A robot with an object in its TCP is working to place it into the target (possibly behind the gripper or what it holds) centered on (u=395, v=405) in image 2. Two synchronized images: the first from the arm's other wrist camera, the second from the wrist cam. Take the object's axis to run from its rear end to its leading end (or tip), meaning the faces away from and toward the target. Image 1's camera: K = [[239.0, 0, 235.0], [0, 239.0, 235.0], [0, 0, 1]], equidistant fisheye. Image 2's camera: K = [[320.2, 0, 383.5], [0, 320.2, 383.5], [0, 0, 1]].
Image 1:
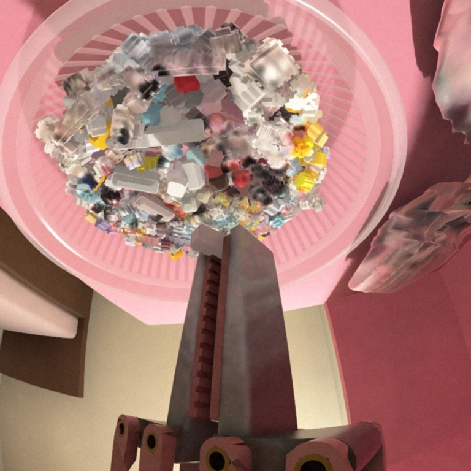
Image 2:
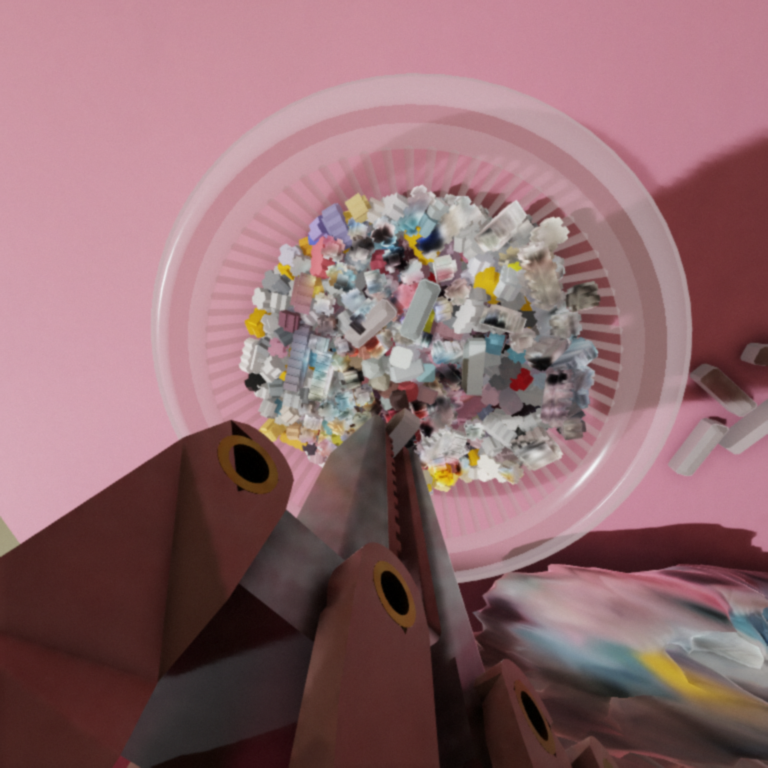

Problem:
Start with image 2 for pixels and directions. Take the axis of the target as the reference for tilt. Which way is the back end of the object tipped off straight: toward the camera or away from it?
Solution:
The back end is tipped toward the camera.

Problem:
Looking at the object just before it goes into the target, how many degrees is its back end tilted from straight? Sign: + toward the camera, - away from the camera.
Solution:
+4°

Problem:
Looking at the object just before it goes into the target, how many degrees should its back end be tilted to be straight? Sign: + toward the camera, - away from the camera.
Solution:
-4°

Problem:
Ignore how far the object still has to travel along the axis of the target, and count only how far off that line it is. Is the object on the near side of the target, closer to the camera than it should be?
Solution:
No

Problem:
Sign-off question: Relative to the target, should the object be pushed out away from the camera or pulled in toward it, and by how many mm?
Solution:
In toward the camera, 8.1 mm

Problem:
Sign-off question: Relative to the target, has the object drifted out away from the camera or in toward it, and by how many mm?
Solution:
Out away from the camera, 8.1 mm

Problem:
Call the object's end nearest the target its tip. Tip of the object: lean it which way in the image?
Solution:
Right

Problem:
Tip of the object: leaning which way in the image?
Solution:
Left
